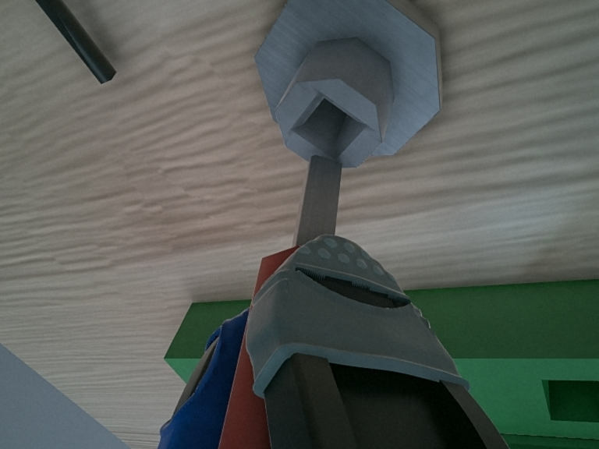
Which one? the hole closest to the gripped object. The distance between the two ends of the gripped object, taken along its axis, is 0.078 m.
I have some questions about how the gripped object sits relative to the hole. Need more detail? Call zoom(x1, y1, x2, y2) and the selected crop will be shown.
zoom(200, 20, 460, 280)
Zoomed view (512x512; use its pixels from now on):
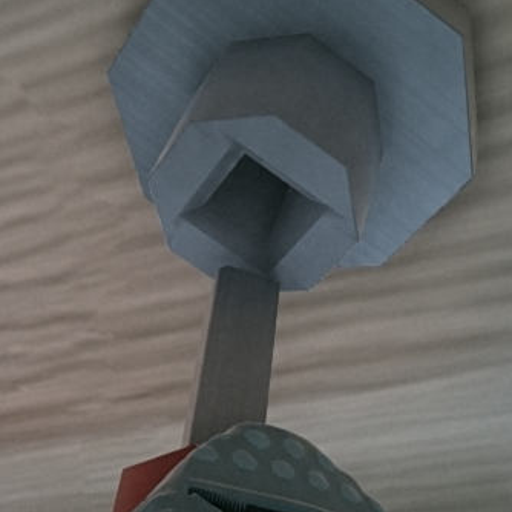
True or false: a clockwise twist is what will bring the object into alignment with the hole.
True
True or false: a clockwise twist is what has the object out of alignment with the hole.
False
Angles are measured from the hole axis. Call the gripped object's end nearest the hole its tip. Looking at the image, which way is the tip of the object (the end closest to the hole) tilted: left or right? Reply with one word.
left
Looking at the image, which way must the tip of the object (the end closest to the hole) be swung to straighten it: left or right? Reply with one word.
right
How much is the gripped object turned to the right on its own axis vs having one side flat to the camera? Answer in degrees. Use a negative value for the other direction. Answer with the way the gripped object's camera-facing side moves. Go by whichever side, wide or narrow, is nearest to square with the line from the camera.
8
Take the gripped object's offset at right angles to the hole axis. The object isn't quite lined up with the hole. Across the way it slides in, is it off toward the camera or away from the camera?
away
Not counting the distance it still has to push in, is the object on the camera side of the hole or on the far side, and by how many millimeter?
On the far side, 9 mm.
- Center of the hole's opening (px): (251, 211)
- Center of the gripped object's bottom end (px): (243, 288)
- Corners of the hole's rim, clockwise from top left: (237, 146), (323, 207), (265, 270), (184, 214)
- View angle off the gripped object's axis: 40 degrees
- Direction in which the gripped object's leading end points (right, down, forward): [0.12, -0.71, 0.69]
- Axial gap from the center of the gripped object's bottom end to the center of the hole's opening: 3 mm
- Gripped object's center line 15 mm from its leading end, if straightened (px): (211, 370)
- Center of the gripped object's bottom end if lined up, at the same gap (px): (245, 227)
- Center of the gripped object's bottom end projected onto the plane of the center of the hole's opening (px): (249, 272)
